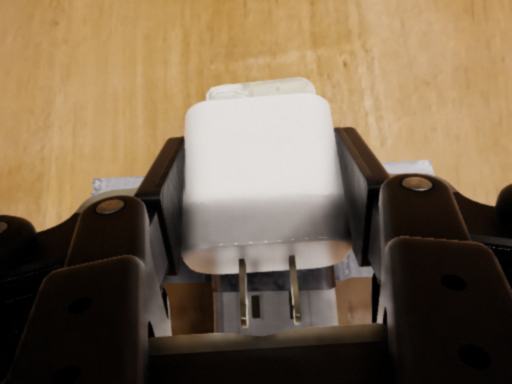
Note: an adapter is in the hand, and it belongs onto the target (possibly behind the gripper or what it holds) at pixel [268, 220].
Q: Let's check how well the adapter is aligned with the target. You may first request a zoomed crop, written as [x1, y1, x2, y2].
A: [90, 70, 360, 340]
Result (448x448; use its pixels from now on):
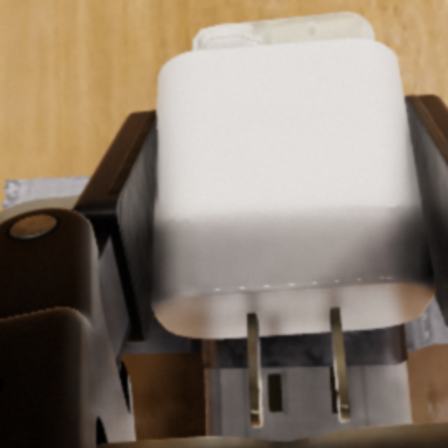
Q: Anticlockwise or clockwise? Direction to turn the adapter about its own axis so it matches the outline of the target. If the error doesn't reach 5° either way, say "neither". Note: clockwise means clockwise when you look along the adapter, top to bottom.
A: neither
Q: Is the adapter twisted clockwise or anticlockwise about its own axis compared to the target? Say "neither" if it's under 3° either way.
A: neither
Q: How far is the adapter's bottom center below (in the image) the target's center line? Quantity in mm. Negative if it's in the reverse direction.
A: -3.0
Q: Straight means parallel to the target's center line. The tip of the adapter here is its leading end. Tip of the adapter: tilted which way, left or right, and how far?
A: 3° to the left
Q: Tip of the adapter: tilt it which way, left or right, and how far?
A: 3° to the right
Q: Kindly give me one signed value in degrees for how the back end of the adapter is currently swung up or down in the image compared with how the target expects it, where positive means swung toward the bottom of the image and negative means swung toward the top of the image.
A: -12°
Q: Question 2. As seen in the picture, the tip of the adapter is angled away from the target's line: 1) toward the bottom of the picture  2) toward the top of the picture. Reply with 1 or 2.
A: 1
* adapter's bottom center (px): [288, 225]
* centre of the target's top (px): [295, 250]
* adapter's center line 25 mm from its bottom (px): [282, 162]
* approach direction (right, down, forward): [0.11, 0.22, 0.97]
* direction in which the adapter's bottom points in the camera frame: [0.05, 0.42, 0.91]
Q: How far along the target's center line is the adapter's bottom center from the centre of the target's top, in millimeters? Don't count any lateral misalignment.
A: Can't tell exactly when looking along the axis: about 8 to 22 mm. A look from the side would settle it.
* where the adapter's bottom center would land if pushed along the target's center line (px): [293, 236]
